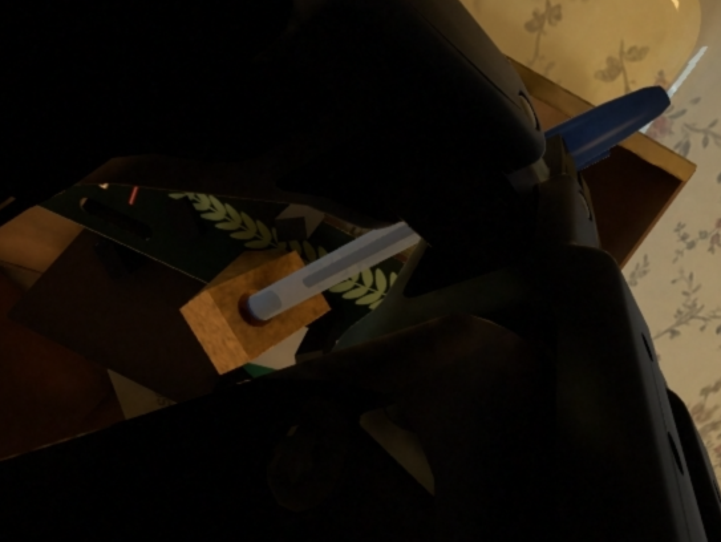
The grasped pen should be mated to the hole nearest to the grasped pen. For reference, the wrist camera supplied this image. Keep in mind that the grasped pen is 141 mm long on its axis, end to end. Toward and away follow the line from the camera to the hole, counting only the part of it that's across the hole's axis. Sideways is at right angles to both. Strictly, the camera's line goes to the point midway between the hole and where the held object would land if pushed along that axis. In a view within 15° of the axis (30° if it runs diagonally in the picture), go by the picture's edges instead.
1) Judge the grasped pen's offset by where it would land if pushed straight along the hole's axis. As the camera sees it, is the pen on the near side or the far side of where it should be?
the near side
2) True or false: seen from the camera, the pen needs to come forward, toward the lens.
False
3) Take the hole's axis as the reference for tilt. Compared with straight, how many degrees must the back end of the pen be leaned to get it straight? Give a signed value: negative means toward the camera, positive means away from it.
-15°
